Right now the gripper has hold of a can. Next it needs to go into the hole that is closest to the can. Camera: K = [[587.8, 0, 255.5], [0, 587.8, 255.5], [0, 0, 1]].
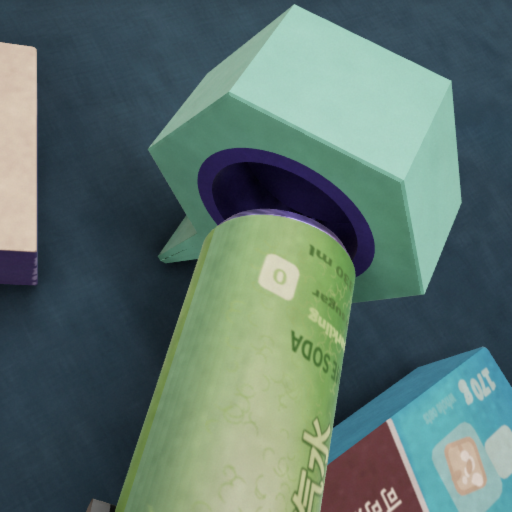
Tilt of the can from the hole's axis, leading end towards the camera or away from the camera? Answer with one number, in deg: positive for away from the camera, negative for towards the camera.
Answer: 6
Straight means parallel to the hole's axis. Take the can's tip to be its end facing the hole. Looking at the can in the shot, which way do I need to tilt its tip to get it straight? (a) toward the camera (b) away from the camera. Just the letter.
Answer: a
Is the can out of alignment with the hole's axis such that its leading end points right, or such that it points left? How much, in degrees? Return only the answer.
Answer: Left, 13 degrees
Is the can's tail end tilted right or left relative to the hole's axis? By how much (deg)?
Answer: Right, 13 degrees
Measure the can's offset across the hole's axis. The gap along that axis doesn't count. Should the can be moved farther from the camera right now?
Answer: No
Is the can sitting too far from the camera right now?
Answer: Yes
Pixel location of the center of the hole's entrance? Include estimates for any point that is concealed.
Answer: [282, 221]
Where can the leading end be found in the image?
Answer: [281, 250]
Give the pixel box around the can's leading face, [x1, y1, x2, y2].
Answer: [216, 206, 349, 287]
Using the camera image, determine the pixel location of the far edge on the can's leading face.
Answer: [264, 281]
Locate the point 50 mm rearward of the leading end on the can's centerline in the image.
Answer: [251, 375]
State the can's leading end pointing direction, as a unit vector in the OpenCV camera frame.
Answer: [0.22, -0.81, 0.54]
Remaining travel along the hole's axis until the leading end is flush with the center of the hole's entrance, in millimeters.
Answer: 10.0 mm
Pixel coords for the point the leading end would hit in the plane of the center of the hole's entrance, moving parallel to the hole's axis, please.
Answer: [292, 230]
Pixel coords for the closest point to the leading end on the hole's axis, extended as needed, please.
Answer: [270, 241]
